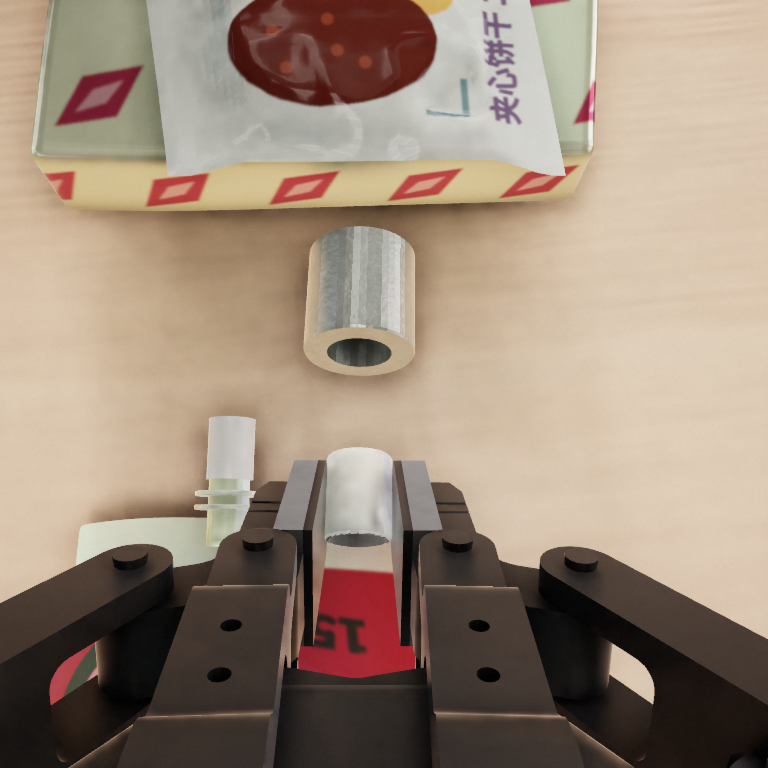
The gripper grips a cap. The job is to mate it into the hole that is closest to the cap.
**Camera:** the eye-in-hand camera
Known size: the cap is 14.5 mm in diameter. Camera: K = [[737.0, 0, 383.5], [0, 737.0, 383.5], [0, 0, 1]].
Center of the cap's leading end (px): (359, 457)
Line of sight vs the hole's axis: 64°
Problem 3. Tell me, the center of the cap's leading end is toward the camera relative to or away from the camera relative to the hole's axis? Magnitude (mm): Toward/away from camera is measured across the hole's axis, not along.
Toward, 1.9 mm
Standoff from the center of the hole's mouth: 26.6 mm
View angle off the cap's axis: 71°
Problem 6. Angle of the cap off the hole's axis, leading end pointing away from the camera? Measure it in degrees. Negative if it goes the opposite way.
1
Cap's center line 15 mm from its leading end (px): (358, 523)
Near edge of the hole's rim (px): (359, 338)
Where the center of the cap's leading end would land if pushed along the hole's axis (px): (362, 349)
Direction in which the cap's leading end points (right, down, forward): [0.01, -0.91, 0.42]
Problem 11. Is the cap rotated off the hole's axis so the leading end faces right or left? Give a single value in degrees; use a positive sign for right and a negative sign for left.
-1
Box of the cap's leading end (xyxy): [326, 445, 392, 467]
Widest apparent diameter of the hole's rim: 65 px
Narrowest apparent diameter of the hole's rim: 29 px
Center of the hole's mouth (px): (359, 353)
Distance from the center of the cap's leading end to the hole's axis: 2.1 mm
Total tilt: 1°
